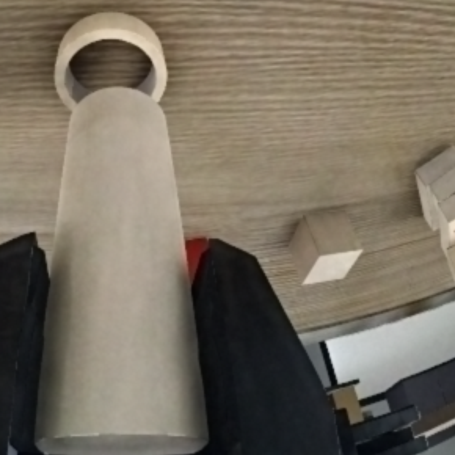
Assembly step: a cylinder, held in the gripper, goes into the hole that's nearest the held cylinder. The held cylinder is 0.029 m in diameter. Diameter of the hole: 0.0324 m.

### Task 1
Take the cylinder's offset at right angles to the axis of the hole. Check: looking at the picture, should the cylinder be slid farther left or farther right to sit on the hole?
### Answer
Farther left
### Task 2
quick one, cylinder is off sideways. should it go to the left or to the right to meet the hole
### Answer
to the left
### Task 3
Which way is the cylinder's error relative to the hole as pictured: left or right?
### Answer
Right
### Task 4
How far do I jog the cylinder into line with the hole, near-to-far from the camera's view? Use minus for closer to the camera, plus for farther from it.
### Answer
+1.9 mm
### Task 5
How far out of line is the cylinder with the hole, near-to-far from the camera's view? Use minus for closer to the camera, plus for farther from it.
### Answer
-1.9 mm
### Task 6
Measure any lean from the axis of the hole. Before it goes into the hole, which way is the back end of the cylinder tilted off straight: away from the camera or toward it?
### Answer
The back end is tilted 2° toward the camera.
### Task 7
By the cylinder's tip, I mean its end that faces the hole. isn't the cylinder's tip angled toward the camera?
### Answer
no
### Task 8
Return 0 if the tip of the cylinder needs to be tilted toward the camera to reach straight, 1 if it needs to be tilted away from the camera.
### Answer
0
